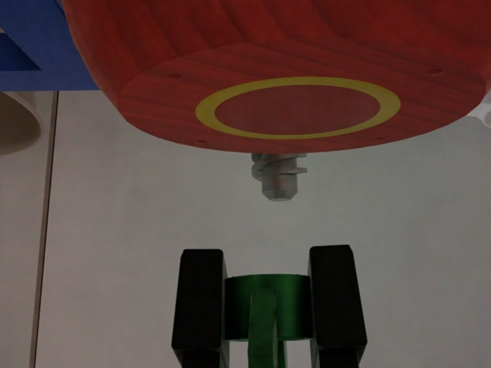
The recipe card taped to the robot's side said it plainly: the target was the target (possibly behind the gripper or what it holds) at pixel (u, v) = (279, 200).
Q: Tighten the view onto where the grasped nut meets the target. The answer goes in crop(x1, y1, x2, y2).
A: crop(130, 138, 360, 368)
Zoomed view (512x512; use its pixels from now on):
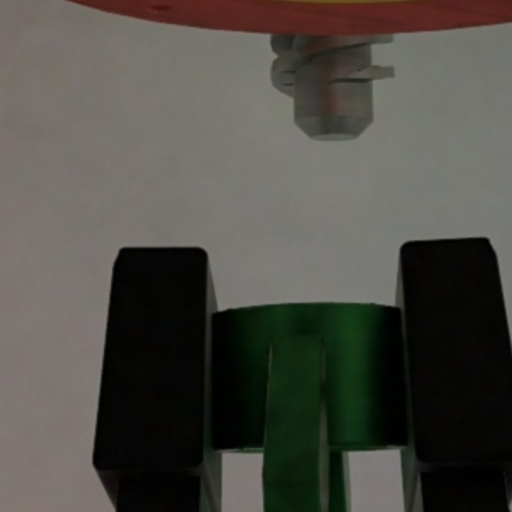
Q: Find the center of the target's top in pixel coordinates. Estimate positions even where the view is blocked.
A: [333, 138]
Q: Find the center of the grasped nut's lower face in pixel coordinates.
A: [307, 314]
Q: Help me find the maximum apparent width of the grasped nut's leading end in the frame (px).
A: 214 px
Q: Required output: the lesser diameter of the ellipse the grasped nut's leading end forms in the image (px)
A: 29 px
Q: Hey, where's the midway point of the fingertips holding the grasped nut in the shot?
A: [307, 309]
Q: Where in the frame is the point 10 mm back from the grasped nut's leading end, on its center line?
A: [311, 437]
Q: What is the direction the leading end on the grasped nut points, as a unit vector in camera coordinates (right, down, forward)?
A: [-0.02, -0.95, 0.30]
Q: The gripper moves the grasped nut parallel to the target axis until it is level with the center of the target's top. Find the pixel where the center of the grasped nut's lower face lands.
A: [309, 136]
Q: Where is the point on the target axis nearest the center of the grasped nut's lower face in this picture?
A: [332, 315]
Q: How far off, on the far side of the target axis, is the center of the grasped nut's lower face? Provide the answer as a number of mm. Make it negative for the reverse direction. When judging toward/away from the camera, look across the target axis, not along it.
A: -1
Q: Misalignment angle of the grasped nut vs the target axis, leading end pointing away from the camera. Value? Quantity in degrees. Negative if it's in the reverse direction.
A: 5
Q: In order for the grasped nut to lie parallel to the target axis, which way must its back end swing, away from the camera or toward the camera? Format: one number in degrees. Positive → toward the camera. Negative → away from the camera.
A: -5
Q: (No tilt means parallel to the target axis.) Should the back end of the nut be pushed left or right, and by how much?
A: Left, 2°
